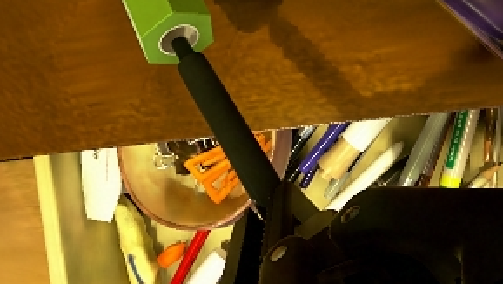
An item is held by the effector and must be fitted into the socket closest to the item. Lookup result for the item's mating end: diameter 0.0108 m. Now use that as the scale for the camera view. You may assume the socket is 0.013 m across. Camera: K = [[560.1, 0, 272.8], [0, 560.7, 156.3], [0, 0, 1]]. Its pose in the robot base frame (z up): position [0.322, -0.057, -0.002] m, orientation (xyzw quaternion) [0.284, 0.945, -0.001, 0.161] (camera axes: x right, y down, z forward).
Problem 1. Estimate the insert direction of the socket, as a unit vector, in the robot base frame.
[0.00, -0.94, -0.33]
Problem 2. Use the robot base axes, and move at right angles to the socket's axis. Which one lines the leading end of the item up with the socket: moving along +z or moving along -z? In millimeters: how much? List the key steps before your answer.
Move right ≈ 0.4 mm, along [-0.92, 0.13, -0.38]
Move farther from the camera ≈ 0.0 mm, along [0.40, 0.30, -0.86]
z: 0.4 × -0.38 + 0.0 × -0.86 = -0.2 mm
Answer: 0.2 mm -z
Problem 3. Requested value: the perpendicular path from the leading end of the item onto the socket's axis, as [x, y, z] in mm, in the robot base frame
[-0.3, 0.1, -0.2]
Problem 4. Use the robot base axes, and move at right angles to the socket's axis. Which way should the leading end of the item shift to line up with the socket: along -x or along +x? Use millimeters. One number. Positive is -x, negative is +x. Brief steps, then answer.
Move right ≈ 0.4 mm, along [-0.92, 0.13, -0.38]
Move farther from the camera ≈ 0.0 mm, along [0.40, 0.30, -0.86]
x: 0.4 × -0.92 + 0.0 × 0.4 = -0.4 mm
Answer: 0.4
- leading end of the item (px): (178, 41)
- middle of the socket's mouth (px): (179, 40)
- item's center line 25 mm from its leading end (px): (211, 96)
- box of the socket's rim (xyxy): [160, 26, 197, 53]
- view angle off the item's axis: 52°
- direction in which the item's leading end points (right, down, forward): [-0.48, -0.78, 0.39]
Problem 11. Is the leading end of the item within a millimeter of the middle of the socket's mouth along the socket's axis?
yes
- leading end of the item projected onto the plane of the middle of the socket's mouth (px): (178, 40)
